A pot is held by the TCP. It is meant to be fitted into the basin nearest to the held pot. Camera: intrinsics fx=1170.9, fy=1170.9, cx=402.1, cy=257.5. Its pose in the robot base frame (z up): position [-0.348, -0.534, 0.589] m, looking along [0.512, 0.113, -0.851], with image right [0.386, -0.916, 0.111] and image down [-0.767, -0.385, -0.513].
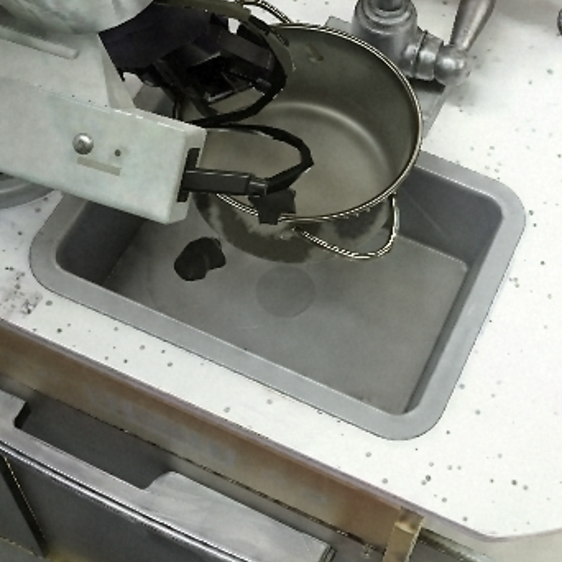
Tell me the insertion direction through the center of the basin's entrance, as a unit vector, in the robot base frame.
[0.00, 0.00, -1.00]
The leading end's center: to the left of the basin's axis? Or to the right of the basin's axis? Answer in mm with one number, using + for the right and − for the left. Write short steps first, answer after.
Leading end at (293, 182), basin at (287, 232)
Gap along the axis ≈ 32.2 mm
Pushed straight in, it lands at (292, 212)
Its miss has a component of 3.9 px to the right
Scale that way ≈ 1.7 px/mm
Offset = 3.9 / 1.7 = 2.3 mm
Final answer: 2.3
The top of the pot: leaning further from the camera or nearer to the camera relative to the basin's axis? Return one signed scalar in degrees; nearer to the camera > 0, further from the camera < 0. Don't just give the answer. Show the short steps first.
Leading end at (293, 182)
50 mm back along its center line: (298, 130)
If it were straight, that would be at (296, 128)
The difference has a component of 1.3 px nearer to the camera
At about 1.5 px/mm, that's 1.3 / 1.5 = 0.9 mm
Its top leans asin(0.9 / 50) = 1° that way, so its leading end points further from the camera
Final answer: 1
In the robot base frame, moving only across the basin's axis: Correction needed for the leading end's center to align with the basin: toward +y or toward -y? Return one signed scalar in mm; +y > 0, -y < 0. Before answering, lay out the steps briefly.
Move to the right ≈ -2.3 mm, along [0.39, -0.92, 0.00]
Move further from the camera ≈ -13.7 mm, along [0.92, 0.39, 0.00]
y: -2.3 × -0.92 + -13.7 × 0.39 = -3.2 mm
Final answer: -3.2
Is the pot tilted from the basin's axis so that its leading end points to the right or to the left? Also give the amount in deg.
left, 1°
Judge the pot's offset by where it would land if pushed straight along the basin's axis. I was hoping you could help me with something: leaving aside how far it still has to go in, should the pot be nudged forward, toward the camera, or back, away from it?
forward
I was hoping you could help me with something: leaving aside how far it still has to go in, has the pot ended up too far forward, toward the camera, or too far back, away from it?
back
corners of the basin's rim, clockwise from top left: (181, 68), (510, 203), (411, 423), (44, 262)
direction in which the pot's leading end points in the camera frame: [-0.13, 0.50, 0.86]
